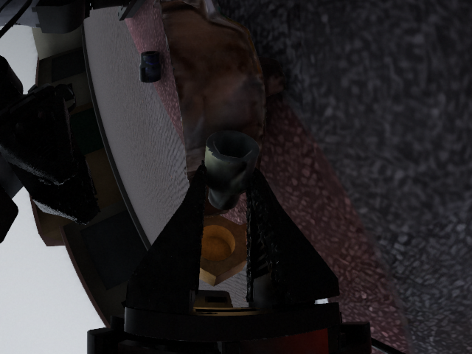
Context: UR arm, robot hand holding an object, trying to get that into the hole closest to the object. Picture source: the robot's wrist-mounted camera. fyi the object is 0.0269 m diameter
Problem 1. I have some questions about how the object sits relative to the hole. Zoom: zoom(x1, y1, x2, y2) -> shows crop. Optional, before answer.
zoom(120, 100, 310, 290)
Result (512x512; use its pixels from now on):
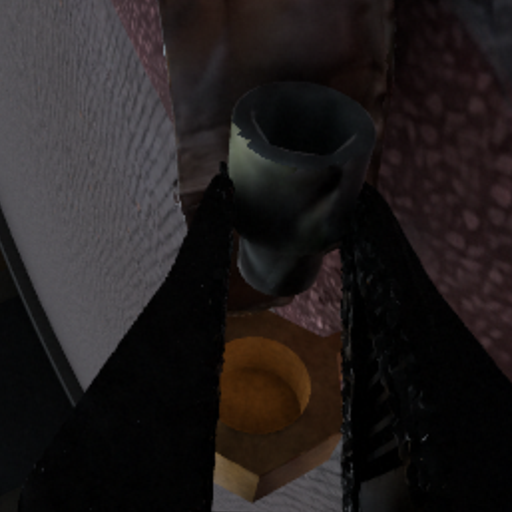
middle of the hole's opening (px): (256, 383)
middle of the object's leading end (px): (279, 265)
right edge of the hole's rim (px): (310, 392)
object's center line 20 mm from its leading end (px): (289, 205)
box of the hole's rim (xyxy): [201, 336, 310, 433]
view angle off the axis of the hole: 27°
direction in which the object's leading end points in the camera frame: [-0.15, 0.70, 0.70]
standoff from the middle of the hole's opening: 43.5 mm
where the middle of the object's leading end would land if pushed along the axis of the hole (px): (263, 354)
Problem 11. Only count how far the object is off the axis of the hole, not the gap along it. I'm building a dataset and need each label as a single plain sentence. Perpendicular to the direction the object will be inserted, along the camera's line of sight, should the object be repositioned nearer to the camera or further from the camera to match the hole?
It should be repositioned nearer to the camera.
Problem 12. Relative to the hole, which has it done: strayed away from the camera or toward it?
away
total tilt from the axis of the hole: 1°
